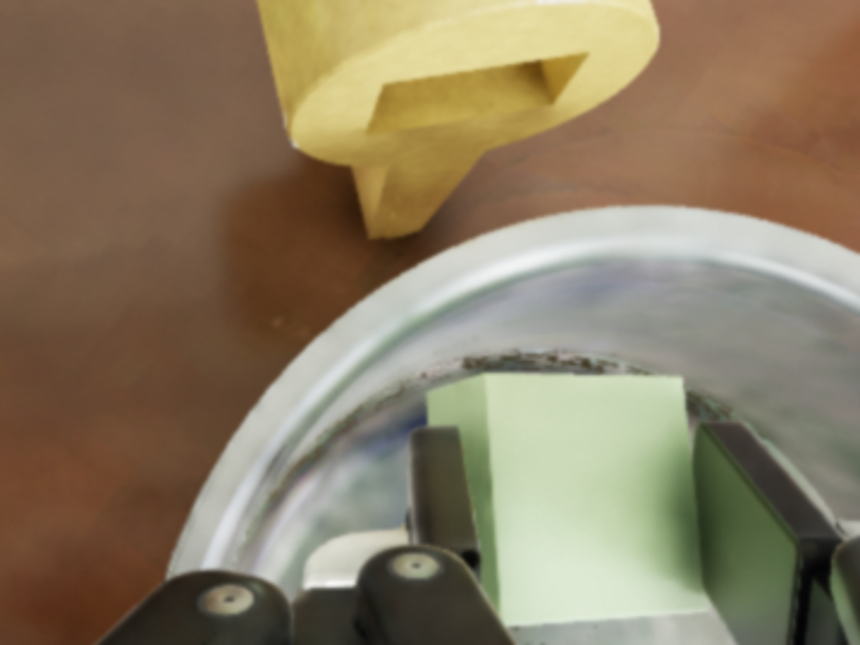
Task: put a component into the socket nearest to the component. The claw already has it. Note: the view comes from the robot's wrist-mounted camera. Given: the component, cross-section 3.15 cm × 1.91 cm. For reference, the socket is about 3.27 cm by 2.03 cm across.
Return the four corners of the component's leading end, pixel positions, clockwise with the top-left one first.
(425, 392), (484, 372), (683, 376), (610, 394)
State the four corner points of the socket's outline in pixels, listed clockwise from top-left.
(383, 83), (591, 51), (552, 105), (364, 135)
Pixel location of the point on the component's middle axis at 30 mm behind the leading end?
(569, 604)
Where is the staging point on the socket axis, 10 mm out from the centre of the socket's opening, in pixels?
(490, 154)
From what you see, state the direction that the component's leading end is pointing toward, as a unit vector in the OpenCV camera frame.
[-0.04, -0.96, 0.27]
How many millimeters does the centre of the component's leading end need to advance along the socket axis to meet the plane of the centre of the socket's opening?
46.6 mm
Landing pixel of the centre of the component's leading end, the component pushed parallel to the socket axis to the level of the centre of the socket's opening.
(472, 89)
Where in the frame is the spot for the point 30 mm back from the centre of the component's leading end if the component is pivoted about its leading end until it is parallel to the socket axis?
(611, 597)
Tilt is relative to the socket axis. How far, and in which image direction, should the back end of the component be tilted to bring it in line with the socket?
11° to the right
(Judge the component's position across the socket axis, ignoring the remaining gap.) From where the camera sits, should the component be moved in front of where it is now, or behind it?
behind
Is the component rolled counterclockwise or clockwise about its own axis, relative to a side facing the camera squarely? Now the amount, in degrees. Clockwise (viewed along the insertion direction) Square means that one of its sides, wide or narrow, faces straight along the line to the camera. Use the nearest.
clockwise, 31°
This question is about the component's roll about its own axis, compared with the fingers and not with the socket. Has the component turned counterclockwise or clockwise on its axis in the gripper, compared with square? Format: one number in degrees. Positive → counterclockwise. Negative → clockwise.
-20
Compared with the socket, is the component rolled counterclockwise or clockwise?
clockwise
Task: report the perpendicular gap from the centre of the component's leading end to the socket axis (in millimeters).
2.7 mm
